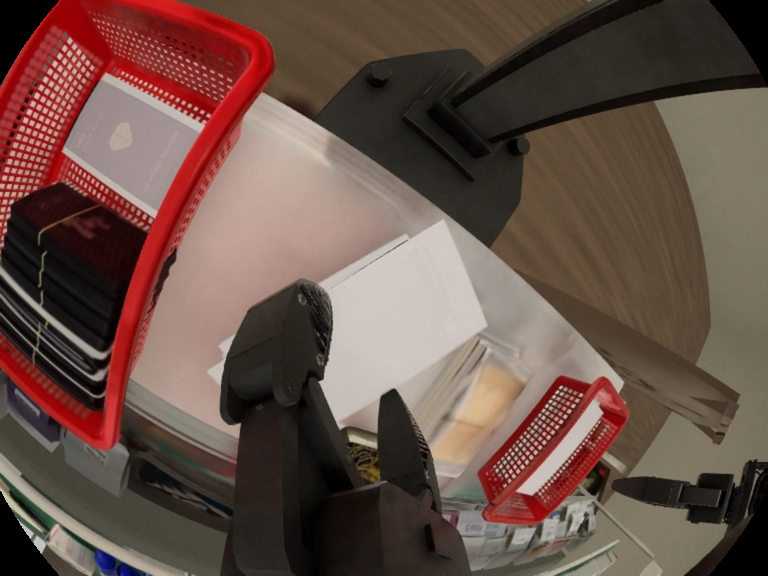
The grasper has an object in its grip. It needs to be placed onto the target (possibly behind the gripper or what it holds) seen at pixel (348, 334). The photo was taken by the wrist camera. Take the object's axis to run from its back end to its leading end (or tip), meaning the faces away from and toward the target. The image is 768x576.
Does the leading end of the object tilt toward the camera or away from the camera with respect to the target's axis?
Toward

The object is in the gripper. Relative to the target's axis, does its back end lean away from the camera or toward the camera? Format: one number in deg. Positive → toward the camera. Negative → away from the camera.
-7

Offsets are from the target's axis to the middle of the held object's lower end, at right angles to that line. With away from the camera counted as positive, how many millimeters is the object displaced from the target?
-4.9 mm

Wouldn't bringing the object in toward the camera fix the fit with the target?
No

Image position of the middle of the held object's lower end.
(355, 350)

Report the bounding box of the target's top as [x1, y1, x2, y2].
[237, 236, 453, 416]

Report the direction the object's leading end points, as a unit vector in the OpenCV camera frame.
[-0.28, -0.33, 0.90]

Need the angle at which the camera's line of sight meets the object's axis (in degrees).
33 degrees

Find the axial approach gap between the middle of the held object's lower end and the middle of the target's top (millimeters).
41.0 mm

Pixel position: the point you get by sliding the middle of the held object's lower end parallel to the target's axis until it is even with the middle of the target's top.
(346, 328)

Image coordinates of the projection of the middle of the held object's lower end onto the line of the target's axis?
(357, 357)
